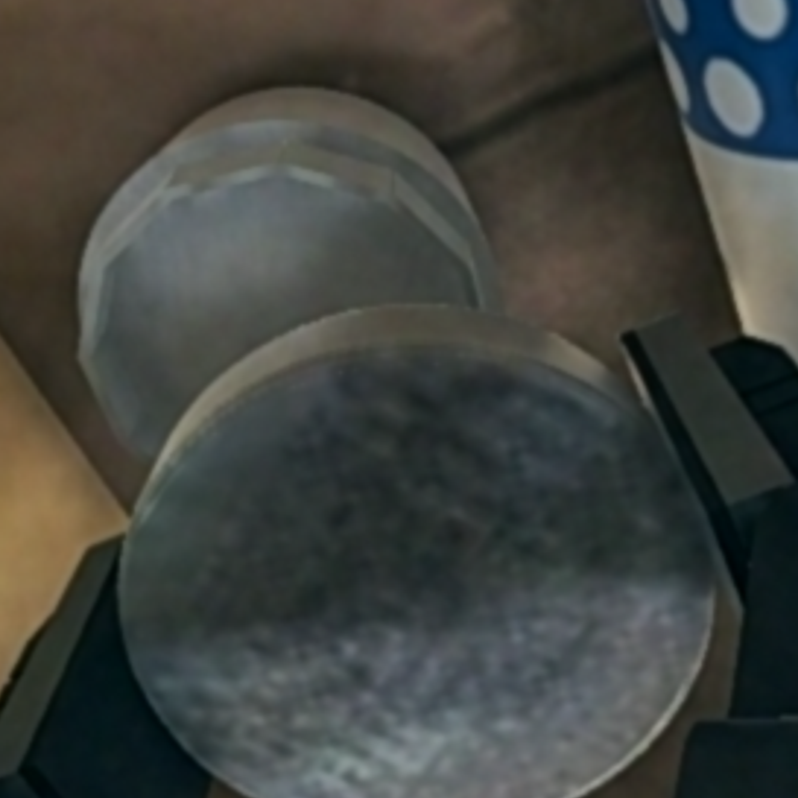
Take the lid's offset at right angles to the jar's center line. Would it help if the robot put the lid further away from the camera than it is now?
No

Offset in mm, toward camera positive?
-6.5 mm

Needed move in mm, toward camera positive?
6.5 mm

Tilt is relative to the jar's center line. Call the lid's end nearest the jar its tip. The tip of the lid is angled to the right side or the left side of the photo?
It is angled to the right side.

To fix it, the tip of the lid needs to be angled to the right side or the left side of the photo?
It needs to be angled to the left side.

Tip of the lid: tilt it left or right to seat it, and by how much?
Left by 2°

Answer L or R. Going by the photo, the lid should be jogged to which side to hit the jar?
L

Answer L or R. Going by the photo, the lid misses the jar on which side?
R

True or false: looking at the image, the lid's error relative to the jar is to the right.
True

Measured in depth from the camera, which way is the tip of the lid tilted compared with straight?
Away from the camera

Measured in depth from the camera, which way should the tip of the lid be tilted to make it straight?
Toward the camera
